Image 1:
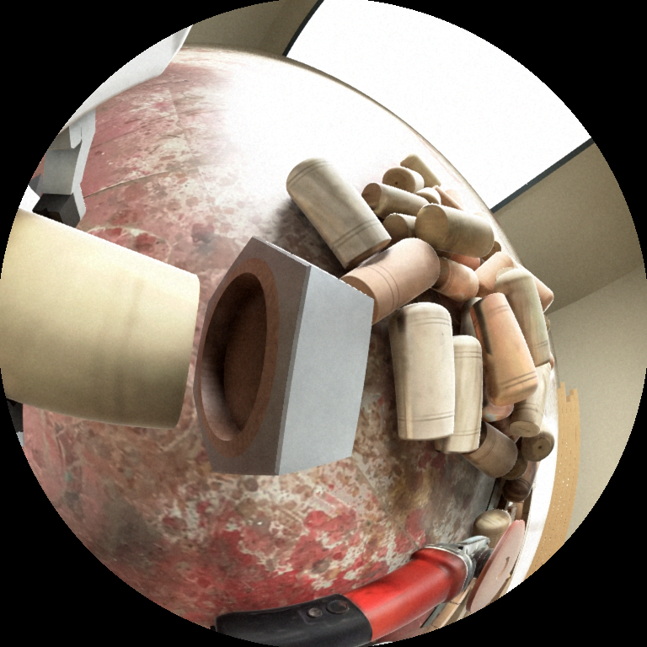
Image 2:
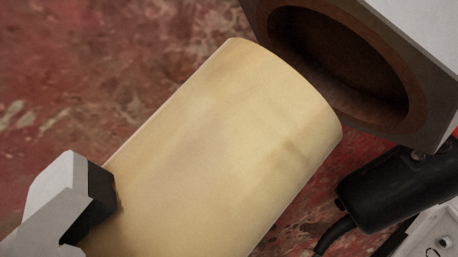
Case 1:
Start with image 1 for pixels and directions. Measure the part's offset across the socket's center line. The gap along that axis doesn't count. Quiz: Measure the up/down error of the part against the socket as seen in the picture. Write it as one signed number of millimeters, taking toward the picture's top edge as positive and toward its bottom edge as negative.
-2.1 mm
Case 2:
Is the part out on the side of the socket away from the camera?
Yes
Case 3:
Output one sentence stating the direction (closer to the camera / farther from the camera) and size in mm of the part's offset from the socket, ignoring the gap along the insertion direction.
The part is 11.1 mm farther from the camera.
